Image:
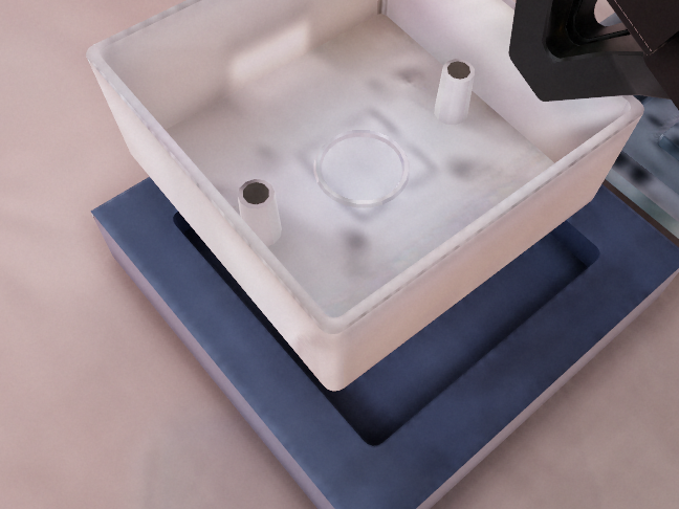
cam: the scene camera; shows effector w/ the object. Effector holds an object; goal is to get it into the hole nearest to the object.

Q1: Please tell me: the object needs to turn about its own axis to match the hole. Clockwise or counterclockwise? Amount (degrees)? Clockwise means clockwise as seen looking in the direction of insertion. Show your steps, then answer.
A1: Across its leading end, its midline runs from [220, 262] to [482, 96]
Matched to the hole, that would run from [222, 265] to [479, 93]
So it's rolled about 2° clockwise
=> counterclockwise, 2 deg
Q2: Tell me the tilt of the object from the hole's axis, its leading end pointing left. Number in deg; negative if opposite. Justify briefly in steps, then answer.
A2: Leading end at [361, 172]
30 mm back along its center line: [365, 88]
If it were straight, that would be at [366, 88]
The difference has a component of 0.9 px left
At about 4.64 px/mm, that's 0.9 / 4.64 = 0.2 mm
Its top leans asin(0.2 / 30) = 0° that way
=> 0
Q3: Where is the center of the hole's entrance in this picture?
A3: [387, 235]
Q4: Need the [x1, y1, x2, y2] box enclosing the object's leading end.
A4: [125, 8, 598, 398]
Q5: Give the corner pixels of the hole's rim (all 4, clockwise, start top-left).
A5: [168, 217], [399, 75], [604, 253], [372, 451]
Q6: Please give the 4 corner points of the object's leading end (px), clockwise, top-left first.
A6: [125, 148], [383, 8], [598, 197], [332, 398]
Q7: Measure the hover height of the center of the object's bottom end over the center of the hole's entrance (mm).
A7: 28.1 mm
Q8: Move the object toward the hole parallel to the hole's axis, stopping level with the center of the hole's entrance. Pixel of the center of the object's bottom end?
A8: [358, 233]
